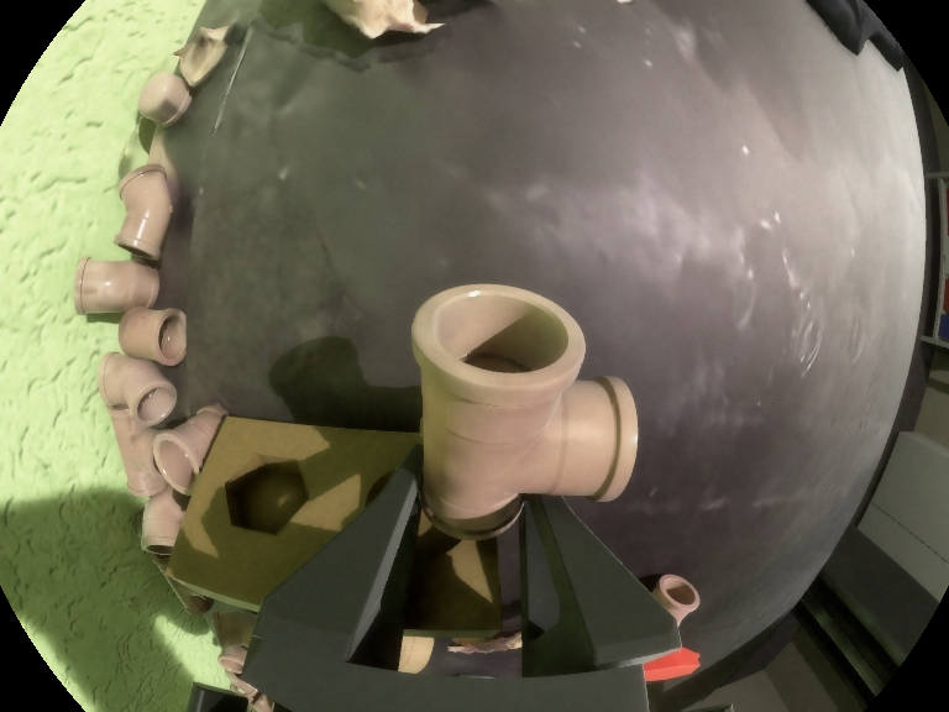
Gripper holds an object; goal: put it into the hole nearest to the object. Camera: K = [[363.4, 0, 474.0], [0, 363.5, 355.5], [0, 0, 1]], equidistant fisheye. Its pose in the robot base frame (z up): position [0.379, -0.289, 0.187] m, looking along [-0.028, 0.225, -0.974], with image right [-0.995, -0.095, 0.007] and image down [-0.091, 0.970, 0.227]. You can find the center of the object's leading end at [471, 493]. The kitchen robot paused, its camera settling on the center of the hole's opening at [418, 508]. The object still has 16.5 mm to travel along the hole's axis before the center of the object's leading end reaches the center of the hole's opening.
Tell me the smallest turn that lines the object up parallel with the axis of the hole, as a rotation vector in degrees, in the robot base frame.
[0, 0, 0]
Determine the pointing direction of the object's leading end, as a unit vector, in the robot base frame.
[0.00, 0.89, -0.45]
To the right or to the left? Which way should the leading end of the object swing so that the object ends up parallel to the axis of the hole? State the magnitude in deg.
0°
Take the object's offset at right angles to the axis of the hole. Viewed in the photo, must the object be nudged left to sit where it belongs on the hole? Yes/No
Yes
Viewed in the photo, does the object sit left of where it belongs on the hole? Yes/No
No
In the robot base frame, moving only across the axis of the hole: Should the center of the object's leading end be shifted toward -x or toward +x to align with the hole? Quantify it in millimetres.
19 mm +x
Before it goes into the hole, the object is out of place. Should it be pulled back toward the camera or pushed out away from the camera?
Pushed out
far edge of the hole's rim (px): [422, 464]
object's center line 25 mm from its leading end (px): [478, 451]
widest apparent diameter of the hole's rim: 108 px
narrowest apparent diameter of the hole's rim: 95 px
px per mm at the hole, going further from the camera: 2.4
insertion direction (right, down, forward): [-0.09, 0.76, 0.65]
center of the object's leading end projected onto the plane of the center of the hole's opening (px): [467, 513]
